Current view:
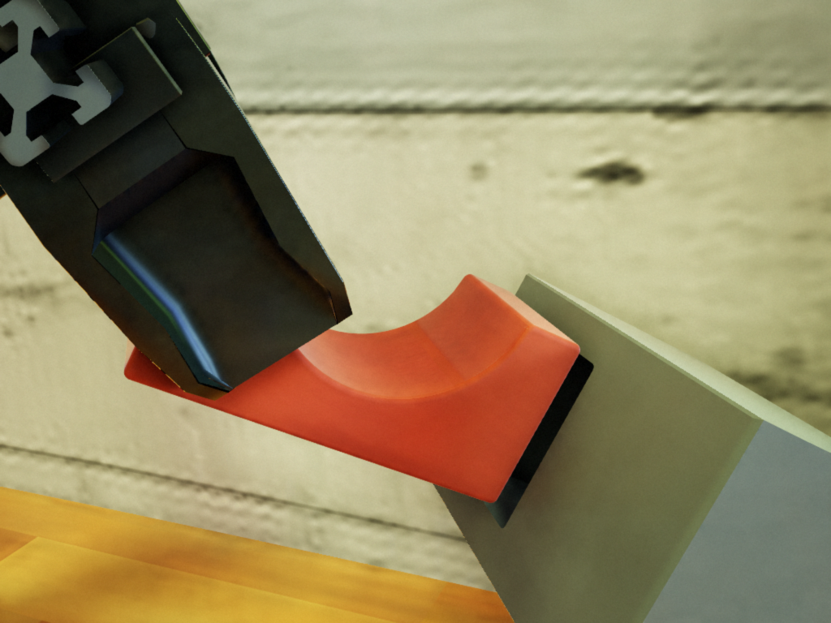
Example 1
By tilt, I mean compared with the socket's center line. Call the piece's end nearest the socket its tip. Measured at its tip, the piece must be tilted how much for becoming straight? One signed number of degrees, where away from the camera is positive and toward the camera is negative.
-2°
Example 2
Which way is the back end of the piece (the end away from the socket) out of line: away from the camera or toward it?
Toward it
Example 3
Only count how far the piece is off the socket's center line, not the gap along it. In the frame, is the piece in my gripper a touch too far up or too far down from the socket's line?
up
